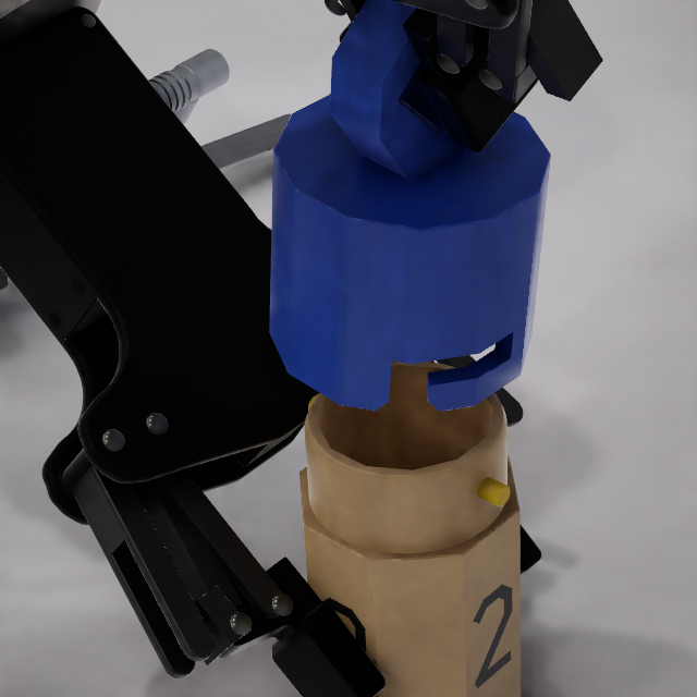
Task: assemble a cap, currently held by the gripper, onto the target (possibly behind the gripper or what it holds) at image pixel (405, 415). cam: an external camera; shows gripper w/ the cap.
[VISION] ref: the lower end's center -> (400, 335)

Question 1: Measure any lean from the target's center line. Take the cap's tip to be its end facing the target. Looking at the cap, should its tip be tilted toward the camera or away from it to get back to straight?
toward

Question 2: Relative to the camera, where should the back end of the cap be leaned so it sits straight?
Away from the camera

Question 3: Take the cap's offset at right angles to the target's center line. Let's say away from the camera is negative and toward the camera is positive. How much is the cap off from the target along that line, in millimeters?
-3.1 mm

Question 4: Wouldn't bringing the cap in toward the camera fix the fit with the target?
Yes

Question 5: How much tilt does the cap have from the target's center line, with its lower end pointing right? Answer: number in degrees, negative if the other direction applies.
-5
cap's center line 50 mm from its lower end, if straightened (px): (392, 103)
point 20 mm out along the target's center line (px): (402, 330)
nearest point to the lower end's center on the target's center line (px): (402, 344)
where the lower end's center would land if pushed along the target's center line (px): (403, 405)
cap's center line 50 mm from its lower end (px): (415, 107)
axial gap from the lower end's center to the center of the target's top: 16.6 mm
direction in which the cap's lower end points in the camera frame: [-0.04, 0.80, 0.60]
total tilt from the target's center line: 5°
